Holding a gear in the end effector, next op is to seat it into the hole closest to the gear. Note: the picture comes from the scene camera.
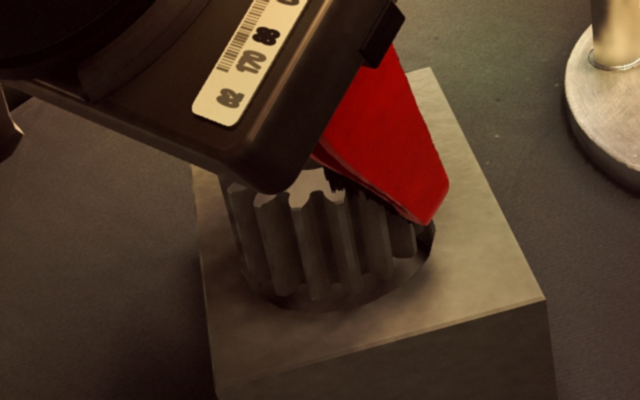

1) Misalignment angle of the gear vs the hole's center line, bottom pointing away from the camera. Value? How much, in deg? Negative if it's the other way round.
-1
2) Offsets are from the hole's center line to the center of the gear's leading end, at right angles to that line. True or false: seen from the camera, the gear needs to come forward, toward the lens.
False
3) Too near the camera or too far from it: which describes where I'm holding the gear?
Too near the camera.
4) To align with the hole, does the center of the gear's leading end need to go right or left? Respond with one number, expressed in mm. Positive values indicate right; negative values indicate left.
1
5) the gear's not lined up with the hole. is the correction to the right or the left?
to the right
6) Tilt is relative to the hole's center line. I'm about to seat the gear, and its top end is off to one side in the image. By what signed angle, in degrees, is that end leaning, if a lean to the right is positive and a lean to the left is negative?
3°
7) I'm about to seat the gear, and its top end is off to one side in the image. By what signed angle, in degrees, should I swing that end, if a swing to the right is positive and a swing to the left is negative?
-3°
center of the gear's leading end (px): (331, 238)
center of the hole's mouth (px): (336, 242)
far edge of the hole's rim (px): (321, 185)
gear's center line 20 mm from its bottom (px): (316, 168)
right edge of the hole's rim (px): (432, 216)
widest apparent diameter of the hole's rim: 198 px
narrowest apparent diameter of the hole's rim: 126 px
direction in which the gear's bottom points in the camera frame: [0.16, 0.79, 0.59]
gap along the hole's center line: 4 mm
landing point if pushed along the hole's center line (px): (334, 250)
